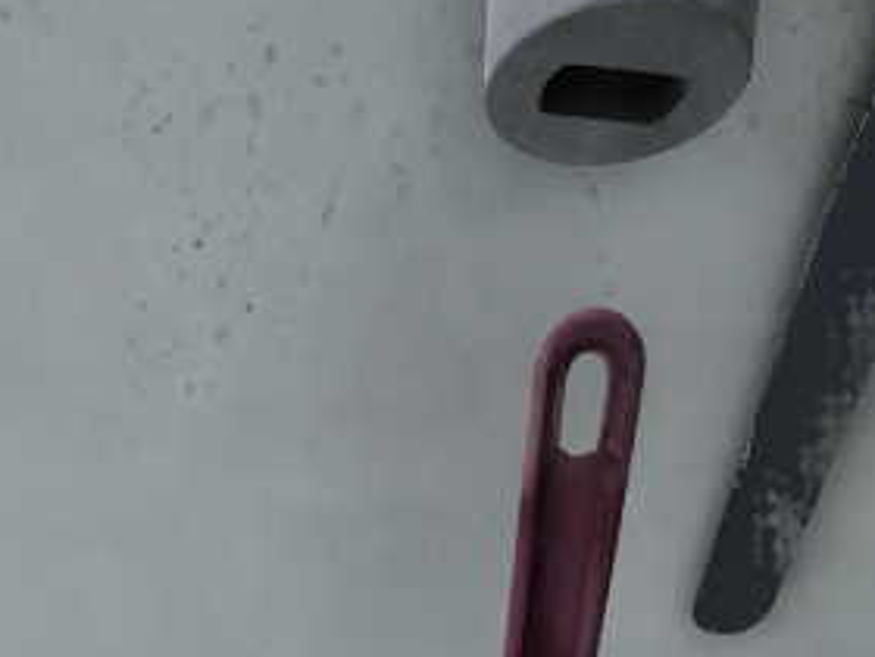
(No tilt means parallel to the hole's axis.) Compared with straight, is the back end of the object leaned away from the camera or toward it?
Away from the camera
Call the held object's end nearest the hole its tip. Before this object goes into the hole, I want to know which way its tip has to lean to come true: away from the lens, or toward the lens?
Away from the lens
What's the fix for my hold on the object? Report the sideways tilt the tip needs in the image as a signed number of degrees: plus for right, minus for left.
-3°
